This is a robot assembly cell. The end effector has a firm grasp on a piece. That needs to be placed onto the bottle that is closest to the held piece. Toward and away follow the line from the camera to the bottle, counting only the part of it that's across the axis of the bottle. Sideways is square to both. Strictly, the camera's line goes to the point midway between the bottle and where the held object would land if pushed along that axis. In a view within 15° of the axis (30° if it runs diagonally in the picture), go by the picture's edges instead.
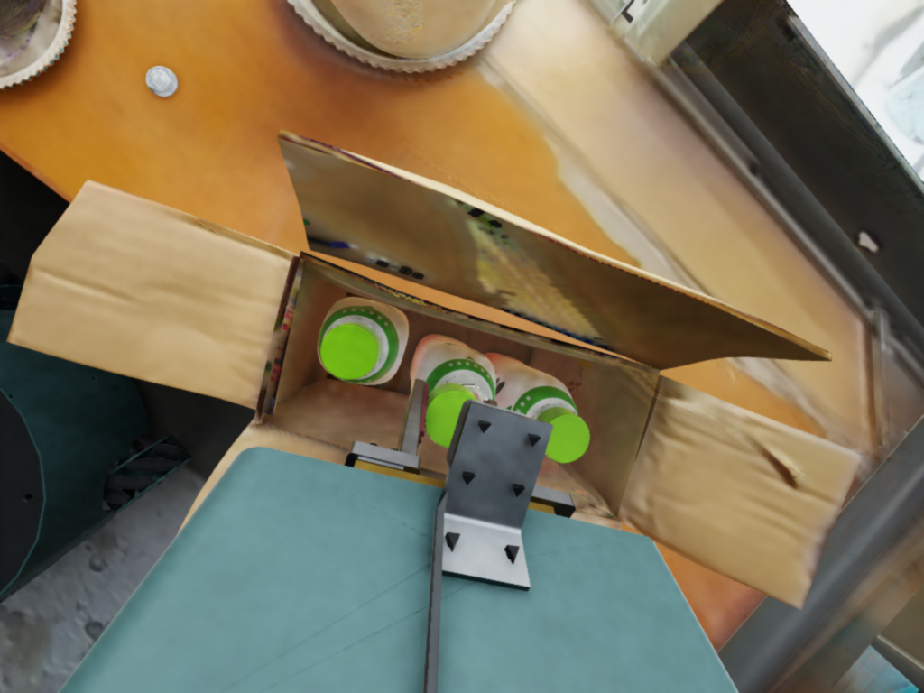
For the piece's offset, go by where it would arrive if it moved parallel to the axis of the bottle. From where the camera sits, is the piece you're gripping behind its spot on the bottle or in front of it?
In front

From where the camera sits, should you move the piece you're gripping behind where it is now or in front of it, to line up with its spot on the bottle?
Behind

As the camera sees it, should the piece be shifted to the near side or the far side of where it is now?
the far side

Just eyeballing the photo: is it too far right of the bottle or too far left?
It's too far left.

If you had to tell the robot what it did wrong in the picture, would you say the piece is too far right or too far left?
I'd say it's too far left.
